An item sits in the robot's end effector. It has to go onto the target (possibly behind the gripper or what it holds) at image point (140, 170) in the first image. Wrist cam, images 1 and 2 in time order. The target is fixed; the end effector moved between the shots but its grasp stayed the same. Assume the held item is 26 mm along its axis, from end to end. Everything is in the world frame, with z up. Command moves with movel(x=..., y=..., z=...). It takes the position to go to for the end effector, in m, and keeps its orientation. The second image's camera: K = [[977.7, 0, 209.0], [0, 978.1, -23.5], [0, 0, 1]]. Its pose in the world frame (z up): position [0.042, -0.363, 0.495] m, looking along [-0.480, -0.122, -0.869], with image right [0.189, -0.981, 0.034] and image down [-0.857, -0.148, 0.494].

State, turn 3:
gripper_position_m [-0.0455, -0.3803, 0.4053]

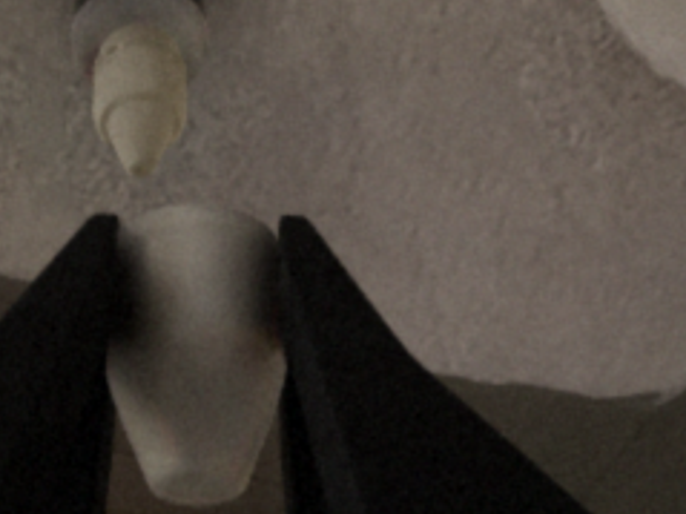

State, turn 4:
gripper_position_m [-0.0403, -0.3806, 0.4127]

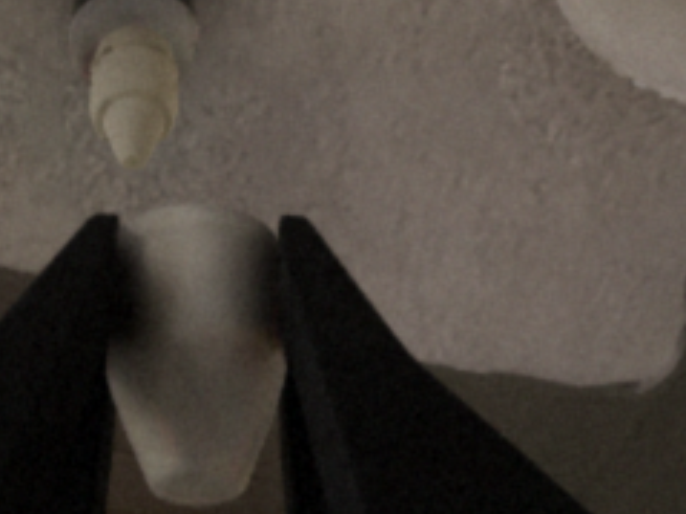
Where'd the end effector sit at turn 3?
[-0.0455, -0.3803, 0.4053]
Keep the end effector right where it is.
movel(x=-0.0403, y=-0.3806, z=0.4127)
